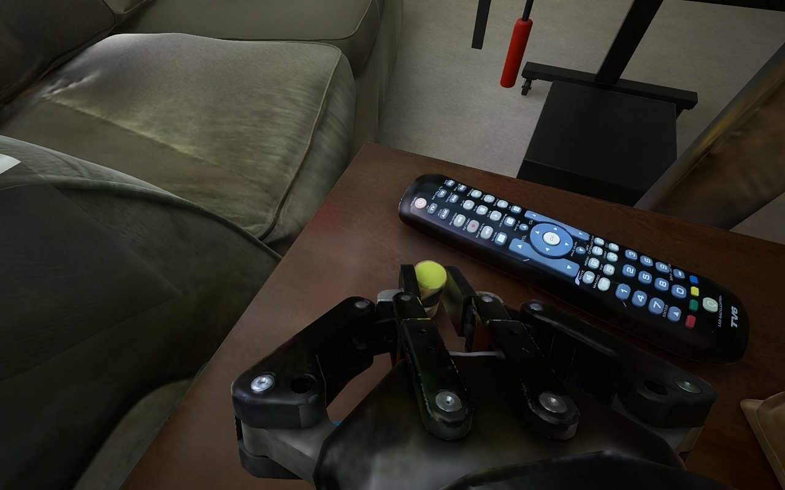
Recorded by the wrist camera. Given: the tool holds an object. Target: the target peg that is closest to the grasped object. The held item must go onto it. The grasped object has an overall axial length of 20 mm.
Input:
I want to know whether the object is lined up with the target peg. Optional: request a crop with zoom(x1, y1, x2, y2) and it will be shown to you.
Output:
zoom(370, 240, 470, 340)
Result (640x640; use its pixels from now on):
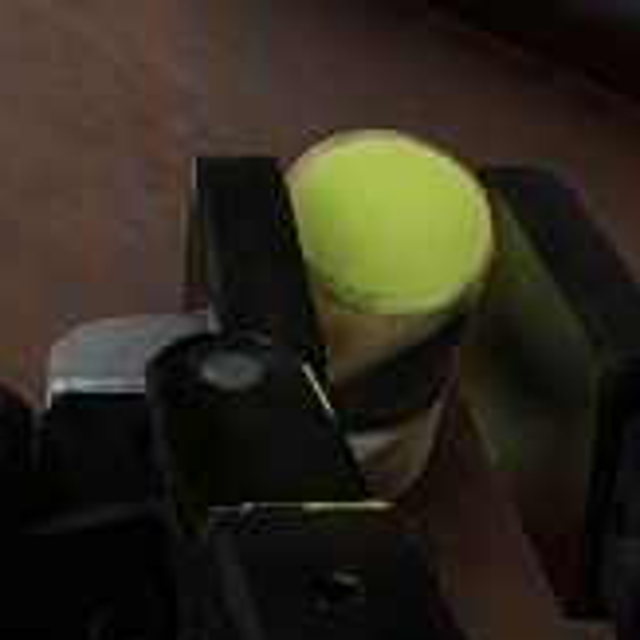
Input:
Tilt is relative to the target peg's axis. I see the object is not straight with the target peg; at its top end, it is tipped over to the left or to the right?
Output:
It is tipped to the right.
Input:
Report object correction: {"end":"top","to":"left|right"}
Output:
{"end":"top","to":"left"}
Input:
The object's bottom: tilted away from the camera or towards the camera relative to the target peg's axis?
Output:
towards
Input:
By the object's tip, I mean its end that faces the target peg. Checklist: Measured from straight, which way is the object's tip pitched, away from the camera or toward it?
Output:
The tip is pitched 4° toward the camera.
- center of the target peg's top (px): (354, 342)
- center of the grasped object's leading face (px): (352, 328)
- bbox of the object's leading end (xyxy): [251, 241, 452, 421]
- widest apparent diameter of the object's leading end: 206 px
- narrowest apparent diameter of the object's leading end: 175 px
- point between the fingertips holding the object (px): (367, 265)
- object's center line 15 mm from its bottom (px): (380, 242)
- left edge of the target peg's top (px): (255, 324)
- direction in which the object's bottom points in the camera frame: [-0.07, 0.61, 0.79]
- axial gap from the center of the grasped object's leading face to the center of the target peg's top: 1.7 mm
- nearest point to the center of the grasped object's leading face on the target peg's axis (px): (355, 333)
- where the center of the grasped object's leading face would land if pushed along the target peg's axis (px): (351, 337)
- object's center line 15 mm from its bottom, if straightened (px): (365, 249)
